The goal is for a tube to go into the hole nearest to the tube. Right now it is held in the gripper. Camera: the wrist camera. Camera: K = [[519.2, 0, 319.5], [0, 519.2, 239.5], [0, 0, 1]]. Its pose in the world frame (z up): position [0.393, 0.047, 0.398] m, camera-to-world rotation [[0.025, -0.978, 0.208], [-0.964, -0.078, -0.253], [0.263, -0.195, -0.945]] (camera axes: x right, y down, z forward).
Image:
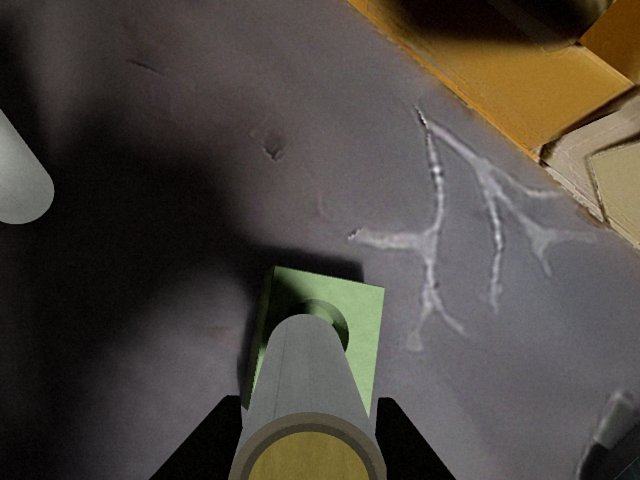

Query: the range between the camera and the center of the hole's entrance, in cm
21.9 cm
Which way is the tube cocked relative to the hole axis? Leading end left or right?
right
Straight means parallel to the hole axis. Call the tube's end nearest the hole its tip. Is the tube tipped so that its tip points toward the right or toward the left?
Its tip points toward the right.
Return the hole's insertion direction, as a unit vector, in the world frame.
[0.00, 0.00, -1.00]
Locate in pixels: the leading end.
(304, 351)
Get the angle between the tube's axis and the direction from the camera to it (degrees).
13 degrees
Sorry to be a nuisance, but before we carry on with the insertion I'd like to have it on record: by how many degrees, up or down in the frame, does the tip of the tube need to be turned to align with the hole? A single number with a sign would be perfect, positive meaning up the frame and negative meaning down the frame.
-12°
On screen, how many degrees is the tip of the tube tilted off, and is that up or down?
12°, up
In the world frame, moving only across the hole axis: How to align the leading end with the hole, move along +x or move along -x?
+x
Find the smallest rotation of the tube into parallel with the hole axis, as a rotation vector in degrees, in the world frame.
[13, 13, 0]
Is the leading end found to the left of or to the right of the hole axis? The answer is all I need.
left
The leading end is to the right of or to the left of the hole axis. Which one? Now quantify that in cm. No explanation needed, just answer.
left, 0.69 cm
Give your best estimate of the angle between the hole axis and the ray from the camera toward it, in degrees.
15 degrees
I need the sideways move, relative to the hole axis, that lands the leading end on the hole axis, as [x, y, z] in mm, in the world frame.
[6.5, -6.8, 0.0]
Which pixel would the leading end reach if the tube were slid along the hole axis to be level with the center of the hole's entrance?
(298, 350)
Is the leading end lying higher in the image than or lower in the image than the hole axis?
lower
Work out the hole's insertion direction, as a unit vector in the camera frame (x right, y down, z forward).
[-0.26, 0.19, 0.94]
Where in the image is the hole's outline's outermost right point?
(349, 335)
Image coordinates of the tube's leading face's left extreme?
(267, 349)
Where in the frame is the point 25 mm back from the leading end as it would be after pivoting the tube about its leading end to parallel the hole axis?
(321, 351)
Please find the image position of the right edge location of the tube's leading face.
(341, 353)
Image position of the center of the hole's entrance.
(314, 335)
